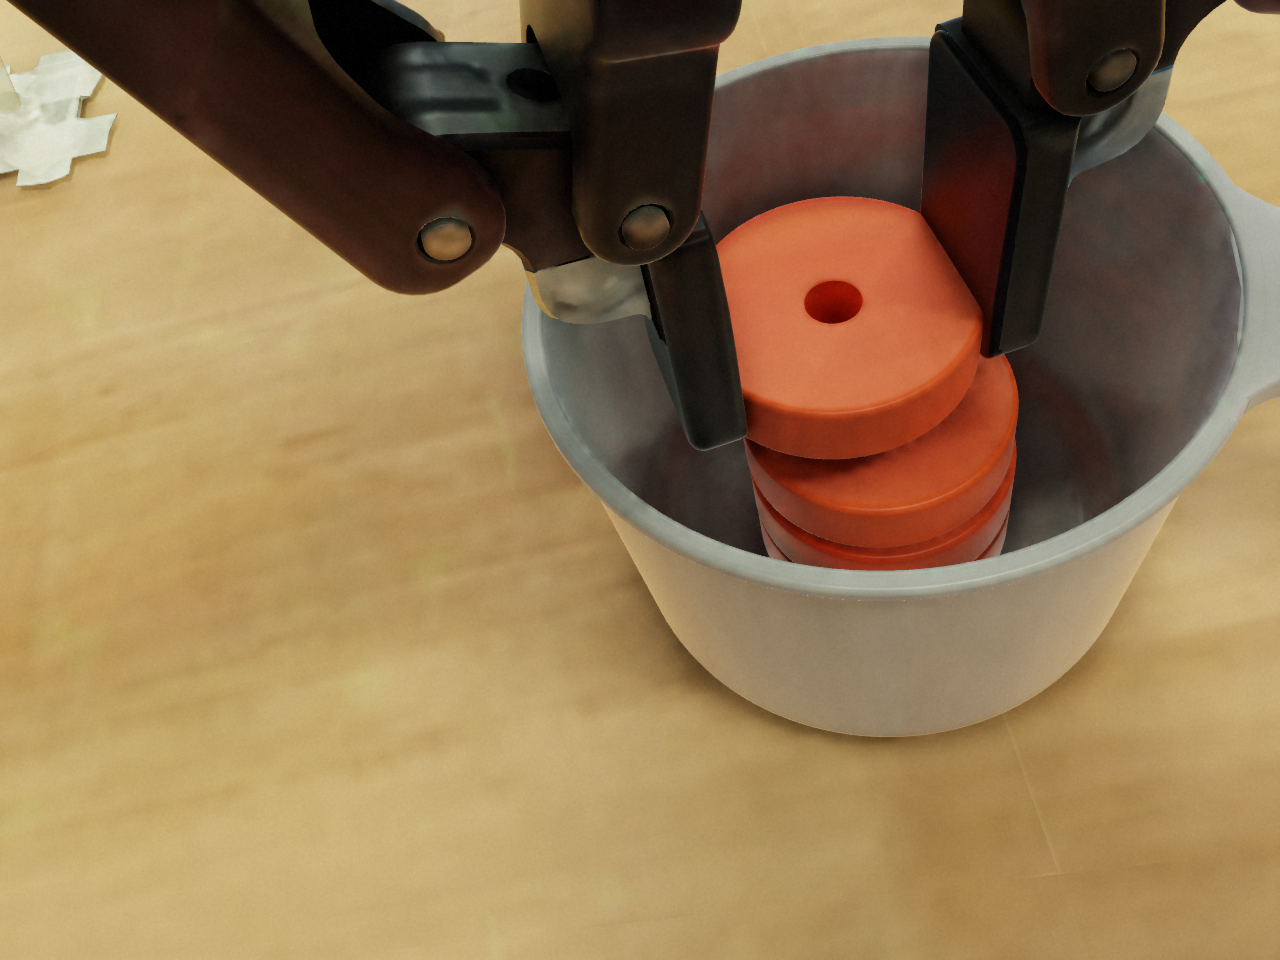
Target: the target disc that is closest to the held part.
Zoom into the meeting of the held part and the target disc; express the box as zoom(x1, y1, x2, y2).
zoom(610, 80, 1140, 610)
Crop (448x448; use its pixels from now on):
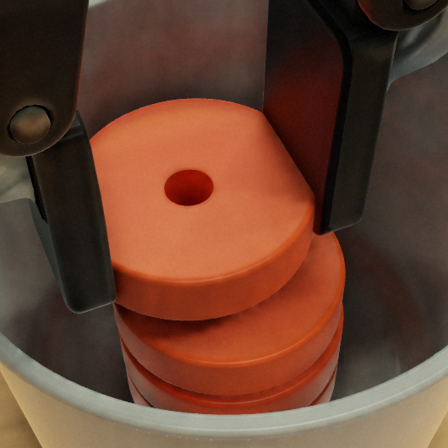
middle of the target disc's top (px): [224, 266]
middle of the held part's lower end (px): [189, 226]
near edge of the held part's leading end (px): [191, 324]
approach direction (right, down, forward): [0.17, 0.54, 0.82]
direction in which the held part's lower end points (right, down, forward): [0.15, 0.56, 0.81]
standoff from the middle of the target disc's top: 8 mm
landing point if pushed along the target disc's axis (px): [190, 255]

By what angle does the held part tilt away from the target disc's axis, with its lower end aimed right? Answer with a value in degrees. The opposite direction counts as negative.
-1

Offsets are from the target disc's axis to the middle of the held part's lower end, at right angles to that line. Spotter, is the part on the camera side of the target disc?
No

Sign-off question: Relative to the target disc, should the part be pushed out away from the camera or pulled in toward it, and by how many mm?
In toward the camera, 2 mm

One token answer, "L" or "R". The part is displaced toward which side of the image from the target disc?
L

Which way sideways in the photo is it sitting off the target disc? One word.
left
